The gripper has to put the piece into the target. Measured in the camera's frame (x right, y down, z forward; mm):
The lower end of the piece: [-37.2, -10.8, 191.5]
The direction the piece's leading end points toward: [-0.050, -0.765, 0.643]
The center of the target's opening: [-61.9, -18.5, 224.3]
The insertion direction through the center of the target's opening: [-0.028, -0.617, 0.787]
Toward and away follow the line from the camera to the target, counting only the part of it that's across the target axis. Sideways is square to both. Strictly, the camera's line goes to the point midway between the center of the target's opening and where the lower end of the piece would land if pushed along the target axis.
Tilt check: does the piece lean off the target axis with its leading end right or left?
left
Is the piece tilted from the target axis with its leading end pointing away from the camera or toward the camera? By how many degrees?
11 degrees toward
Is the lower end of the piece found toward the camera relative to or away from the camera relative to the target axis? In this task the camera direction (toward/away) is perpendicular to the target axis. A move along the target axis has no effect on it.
toward
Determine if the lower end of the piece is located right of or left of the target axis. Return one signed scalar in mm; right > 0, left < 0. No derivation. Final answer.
17
